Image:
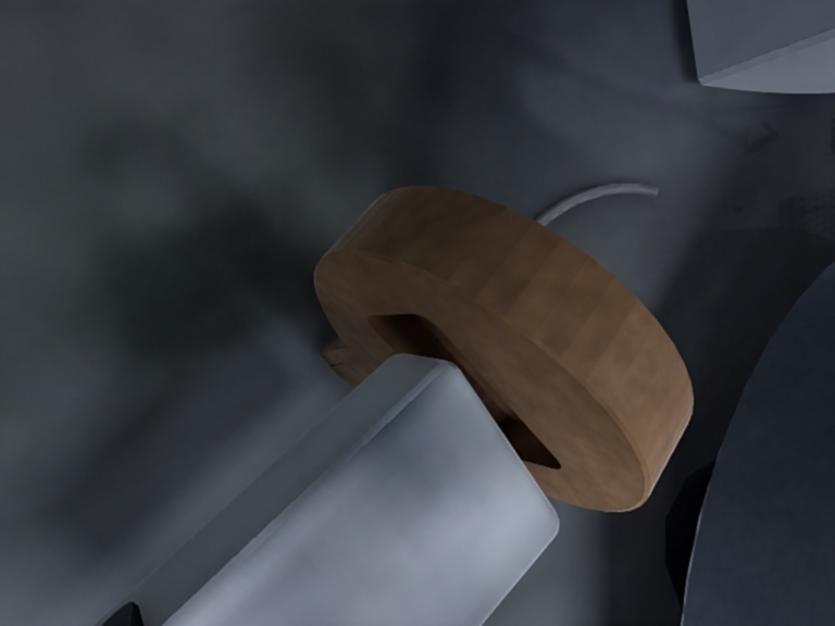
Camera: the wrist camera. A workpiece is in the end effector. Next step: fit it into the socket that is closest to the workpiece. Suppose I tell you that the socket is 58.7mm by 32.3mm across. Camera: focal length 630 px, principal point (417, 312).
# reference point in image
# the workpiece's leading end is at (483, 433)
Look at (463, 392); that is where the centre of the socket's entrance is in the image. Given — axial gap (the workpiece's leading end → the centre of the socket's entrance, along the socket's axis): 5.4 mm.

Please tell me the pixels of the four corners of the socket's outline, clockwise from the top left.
(360, 315), (425, 313), (569, 473), (490, 451)

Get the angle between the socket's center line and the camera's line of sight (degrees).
71.6 degrees

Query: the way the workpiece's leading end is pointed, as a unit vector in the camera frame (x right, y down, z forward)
[0.70, -0.62, 0.36]

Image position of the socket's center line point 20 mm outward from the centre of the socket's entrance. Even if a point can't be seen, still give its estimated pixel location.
(417, 455)

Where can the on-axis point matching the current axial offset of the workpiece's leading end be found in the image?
(451, 409)

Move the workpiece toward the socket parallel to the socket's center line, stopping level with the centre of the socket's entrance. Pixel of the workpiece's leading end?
(494, 416)

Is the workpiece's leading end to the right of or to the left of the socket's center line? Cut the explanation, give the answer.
right

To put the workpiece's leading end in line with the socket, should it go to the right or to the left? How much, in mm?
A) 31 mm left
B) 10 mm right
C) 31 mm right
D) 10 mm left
D

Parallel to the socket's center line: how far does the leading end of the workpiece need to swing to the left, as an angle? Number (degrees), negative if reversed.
8.8

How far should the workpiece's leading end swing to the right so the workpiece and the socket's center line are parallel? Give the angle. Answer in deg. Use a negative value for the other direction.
-8.8

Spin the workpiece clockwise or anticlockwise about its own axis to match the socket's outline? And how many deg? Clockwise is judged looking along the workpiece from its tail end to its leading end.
anticlockwise, 0.1 degrees

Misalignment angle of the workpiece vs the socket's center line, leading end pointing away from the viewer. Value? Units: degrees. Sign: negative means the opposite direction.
1.4
